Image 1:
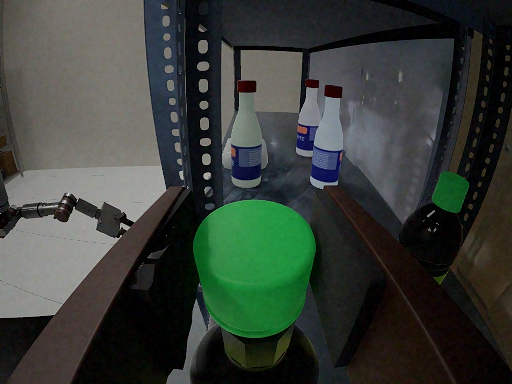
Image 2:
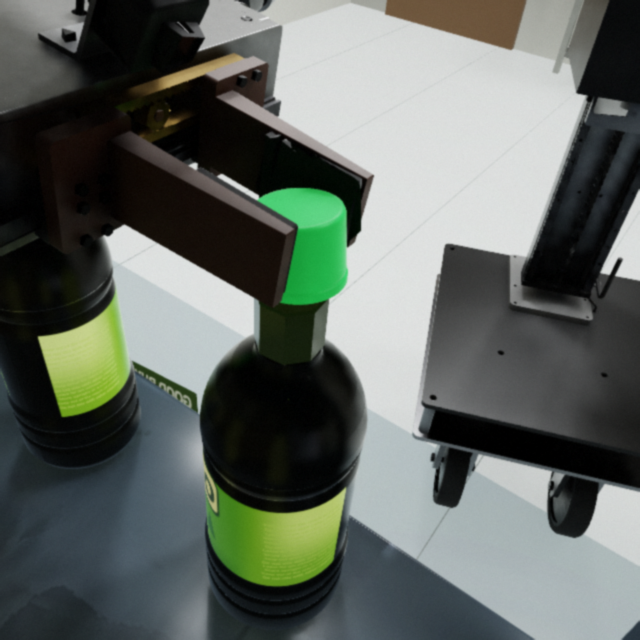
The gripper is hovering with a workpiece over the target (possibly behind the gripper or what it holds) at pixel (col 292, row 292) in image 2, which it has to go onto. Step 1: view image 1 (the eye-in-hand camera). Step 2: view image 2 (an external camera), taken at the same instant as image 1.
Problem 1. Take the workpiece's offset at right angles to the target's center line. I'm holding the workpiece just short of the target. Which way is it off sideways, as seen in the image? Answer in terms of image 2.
Right.
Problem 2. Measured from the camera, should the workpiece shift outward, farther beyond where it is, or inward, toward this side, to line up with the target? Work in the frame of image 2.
Outward
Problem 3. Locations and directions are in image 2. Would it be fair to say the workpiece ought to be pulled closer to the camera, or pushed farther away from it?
pushed
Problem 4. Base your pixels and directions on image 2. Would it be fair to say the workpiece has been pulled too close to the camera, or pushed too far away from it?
pulled
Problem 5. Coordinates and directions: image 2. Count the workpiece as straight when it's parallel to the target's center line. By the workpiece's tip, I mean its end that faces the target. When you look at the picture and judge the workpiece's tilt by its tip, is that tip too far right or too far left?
The tip is too far right.
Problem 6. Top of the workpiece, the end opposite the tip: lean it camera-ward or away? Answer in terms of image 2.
Camera-ward
